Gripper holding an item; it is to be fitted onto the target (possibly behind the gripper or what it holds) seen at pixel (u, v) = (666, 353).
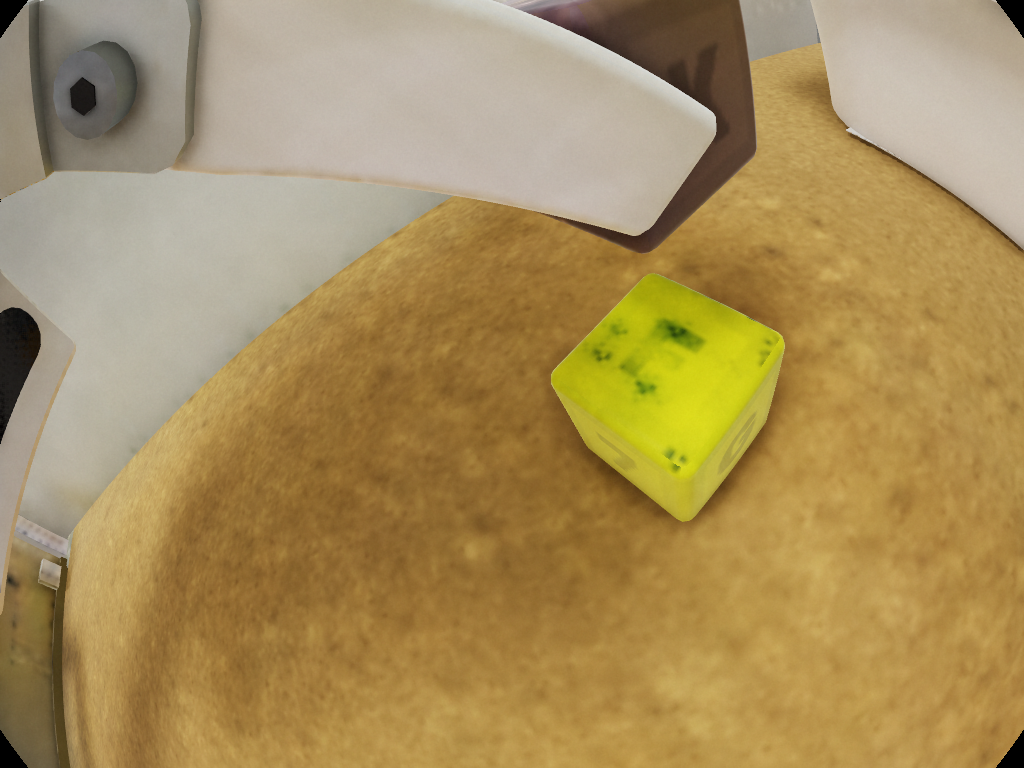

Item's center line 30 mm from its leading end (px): (584, 24)
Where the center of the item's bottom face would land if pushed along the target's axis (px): (652, 273)
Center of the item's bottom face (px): (630, 176)
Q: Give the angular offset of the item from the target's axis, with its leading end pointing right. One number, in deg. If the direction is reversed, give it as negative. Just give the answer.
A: -0.2
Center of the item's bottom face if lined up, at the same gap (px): (648, 251)
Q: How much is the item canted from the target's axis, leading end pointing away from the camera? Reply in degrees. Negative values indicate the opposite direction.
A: 0.0
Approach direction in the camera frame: [0.38, 0.52, 0.77]
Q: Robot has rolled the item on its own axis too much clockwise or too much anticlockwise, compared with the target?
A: clockwise
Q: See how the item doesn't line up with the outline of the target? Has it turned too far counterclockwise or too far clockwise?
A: clockwise
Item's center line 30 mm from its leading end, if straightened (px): (583, 24)
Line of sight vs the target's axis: 35.7°
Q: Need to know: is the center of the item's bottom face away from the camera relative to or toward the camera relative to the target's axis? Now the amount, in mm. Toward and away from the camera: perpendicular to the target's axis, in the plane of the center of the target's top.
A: Away, 22.5 mm
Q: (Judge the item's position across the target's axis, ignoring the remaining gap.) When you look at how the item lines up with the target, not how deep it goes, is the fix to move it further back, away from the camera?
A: No
